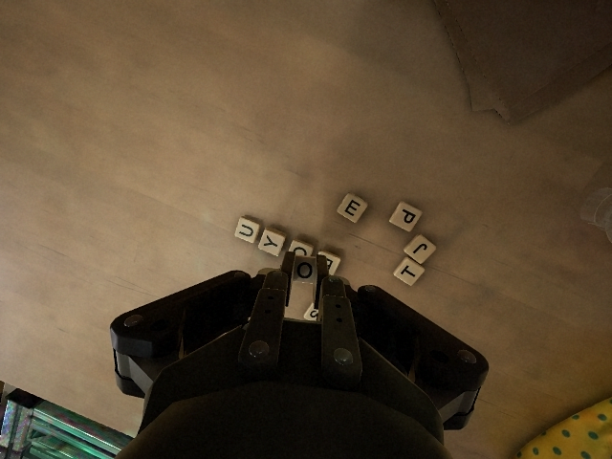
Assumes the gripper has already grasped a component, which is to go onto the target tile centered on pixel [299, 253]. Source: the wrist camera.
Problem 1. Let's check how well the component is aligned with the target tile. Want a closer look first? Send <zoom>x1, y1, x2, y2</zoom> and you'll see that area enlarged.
<zoom>250, 210, 350, 310</zoom>
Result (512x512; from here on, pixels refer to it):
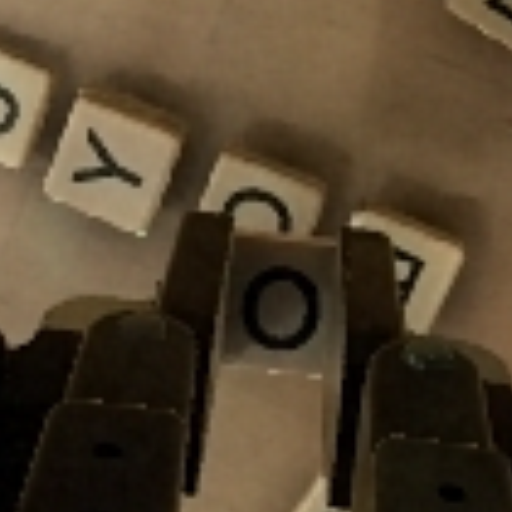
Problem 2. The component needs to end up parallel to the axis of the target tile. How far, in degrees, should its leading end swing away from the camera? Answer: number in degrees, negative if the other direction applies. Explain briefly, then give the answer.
If it were straight, the component would be seen about 25° from end-on
It's seen about 15° from end-on
Its rear end leans 25 - 15 = 10° towards the camera, so its leading end points away from the camera
Answer: -10
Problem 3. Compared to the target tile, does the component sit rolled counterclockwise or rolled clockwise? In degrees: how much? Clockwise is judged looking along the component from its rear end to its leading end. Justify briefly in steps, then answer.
Across its leading end, its midline runs from (214, 291) to (347, 306)
Matched to the target tile, that would run from (219, 273) to (342, 324)
So it's rolled about 16° counterclockwise
Answer: 16 deg counterclockwise
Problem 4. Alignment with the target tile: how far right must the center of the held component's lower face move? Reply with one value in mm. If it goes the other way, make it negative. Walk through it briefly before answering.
Leading end at (281, 299), target tile at (254, 221)
Gap along the axis ≈ 31.0 mm
Pushed straight on, it lands at (302, 222)
Its miss has a component of 45.6 px right
Scale that way ≈ 6.04 px/mm
Offset = 45.6 / 6.04 = 7.5 mm
Answer: -7.5
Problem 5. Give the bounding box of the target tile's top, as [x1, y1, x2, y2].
[181, 148, 329, 293]
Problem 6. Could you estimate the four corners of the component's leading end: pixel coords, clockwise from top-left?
(221, 225), (354, 240), (340, 372), (208, 356)
